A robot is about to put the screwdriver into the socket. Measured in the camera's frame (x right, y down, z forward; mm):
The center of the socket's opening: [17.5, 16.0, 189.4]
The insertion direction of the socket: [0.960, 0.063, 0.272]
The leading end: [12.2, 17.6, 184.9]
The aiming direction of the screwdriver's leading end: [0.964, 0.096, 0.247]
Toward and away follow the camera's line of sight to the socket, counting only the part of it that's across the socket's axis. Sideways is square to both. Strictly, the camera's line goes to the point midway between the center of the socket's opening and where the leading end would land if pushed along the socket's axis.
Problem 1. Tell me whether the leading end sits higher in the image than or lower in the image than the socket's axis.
lower

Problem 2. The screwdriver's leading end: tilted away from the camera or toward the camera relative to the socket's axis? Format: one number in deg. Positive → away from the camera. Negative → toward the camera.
-1.3

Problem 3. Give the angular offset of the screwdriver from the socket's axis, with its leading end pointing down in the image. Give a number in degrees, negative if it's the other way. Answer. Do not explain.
2.0

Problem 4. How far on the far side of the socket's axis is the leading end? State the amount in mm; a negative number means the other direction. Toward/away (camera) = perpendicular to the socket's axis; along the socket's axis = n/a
-2.7
